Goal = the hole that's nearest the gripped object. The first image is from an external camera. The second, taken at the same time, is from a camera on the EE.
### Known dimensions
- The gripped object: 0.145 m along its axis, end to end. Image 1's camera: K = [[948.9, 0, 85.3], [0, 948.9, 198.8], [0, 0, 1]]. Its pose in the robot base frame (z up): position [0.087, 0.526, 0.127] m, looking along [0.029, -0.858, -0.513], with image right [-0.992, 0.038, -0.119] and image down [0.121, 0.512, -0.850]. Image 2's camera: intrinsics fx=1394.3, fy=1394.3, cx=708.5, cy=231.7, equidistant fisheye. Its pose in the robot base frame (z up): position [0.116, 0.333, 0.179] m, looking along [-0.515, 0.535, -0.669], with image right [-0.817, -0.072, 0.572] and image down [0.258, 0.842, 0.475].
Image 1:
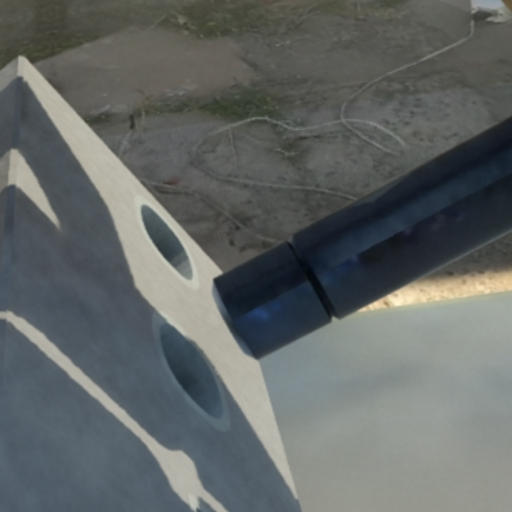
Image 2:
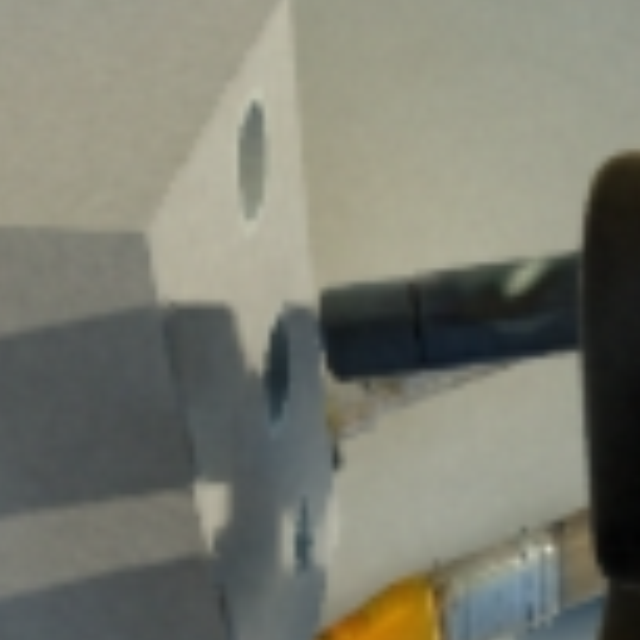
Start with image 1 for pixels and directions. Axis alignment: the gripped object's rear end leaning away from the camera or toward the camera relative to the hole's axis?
away
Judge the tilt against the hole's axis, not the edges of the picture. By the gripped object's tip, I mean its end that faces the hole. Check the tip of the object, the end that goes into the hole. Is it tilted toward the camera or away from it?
Toward the camera
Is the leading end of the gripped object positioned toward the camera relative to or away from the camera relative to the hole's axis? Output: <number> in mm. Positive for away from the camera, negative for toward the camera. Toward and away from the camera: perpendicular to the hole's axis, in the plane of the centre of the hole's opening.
4.3
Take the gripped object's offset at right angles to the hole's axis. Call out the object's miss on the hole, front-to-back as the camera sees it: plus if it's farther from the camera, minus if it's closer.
+4.3 mm
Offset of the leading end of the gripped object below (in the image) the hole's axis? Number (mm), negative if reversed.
-2.4
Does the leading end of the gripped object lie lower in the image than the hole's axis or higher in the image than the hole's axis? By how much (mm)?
2.4 mm higher
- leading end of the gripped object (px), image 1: (228, 323)
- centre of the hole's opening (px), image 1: (191, 369)
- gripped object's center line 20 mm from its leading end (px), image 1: (373, 246)
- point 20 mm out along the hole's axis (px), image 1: (330, 282)
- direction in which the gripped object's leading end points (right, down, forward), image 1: [-0.86, 0.48, 0.14]
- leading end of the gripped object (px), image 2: (322, 336)
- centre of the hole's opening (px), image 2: (277, 369)
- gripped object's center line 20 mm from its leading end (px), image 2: (488, 313)
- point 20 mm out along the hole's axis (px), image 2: (440, 377)
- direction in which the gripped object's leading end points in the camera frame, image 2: [-0.98, 0.13, -0.17]
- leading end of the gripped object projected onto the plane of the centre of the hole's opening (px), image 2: (274, 334)
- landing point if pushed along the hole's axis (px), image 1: (189, 347)
